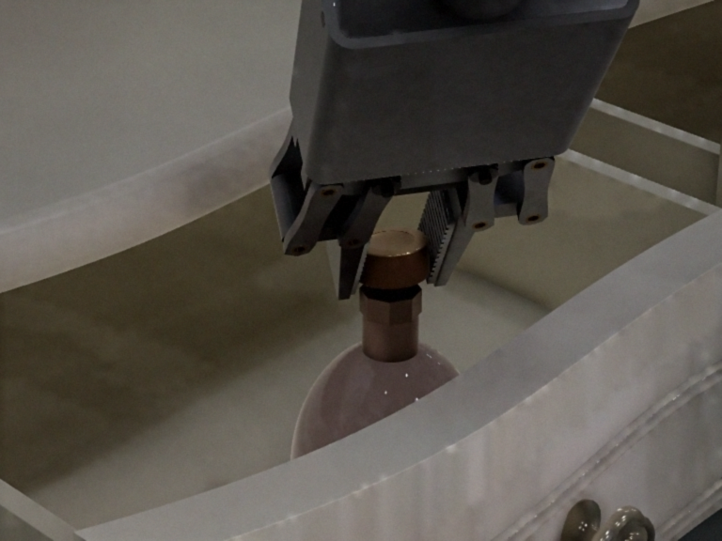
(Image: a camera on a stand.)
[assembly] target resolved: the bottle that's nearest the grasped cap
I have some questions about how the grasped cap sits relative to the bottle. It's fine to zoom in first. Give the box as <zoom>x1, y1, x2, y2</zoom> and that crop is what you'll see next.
<zoom>330, 220, 430, 320</zoom>
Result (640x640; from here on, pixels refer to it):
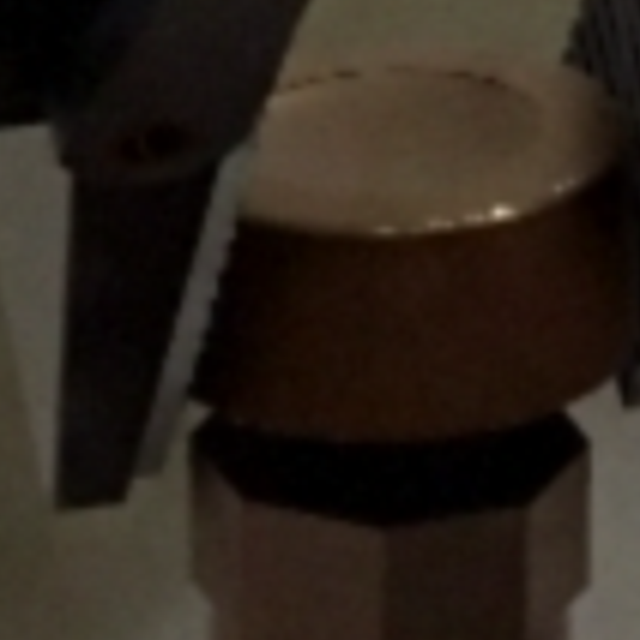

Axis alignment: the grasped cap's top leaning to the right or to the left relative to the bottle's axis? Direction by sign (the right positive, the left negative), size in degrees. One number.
-3

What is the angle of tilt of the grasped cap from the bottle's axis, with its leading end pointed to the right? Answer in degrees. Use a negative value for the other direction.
3

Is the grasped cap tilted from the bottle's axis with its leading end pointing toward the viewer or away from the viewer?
toward

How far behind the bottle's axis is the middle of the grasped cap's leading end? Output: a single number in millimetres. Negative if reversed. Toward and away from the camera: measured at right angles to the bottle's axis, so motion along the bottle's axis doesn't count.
5.1

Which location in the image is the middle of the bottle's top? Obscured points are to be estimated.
(389, 437)

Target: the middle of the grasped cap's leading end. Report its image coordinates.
(399, 348)

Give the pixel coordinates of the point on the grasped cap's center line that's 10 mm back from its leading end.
(392, 196)

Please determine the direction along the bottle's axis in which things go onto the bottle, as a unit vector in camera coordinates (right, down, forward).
[0.00, 0.89, 0.45]

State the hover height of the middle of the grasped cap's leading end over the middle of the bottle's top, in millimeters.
3.4

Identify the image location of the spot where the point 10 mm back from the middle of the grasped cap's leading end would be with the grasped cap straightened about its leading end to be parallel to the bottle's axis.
(399, 201)

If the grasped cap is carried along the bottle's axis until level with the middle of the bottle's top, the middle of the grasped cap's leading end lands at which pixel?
(398, 398)

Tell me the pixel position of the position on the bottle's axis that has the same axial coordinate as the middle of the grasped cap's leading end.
(389, 387)
